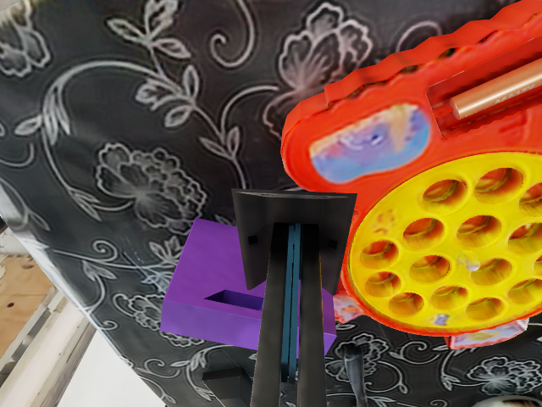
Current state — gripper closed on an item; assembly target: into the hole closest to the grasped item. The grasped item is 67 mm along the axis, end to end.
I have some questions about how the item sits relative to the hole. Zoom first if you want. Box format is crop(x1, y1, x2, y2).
crop(100, 80, 400, 380)
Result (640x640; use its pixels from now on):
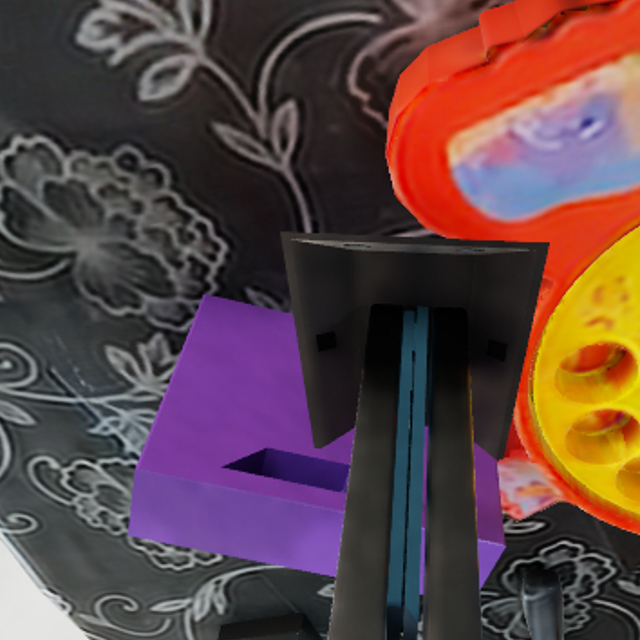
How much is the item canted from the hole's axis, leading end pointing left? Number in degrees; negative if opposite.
-12
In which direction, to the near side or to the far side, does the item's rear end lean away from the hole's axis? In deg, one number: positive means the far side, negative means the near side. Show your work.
If it were straight, the item would be seen about 44° from end-on
It's seen about 30° from end-on
Its rear end leans 44 - 30 = 14° to the near side, so its leading end points to the far side
Answer: -14
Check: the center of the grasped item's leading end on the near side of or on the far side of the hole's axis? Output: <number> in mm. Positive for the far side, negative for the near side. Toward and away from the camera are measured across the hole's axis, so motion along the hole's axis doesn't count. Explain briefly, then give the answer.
Leading end at (408,437), hole at (307,470)
Gap along the axis ≈ 27.8 mm
Pushed straight in, it lands at (377,512)
Its miss has a component of 14.7 px to the near side
Scale that way ≈ 3.32 px/mm
Offset = 14.7 / 3.32 = 4.4 mm
Answer: -4.4
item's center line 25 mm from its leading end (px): (410,372)
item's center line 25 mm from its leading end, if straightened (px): (442,356)
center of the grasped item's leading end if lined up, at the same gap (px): (330,393)
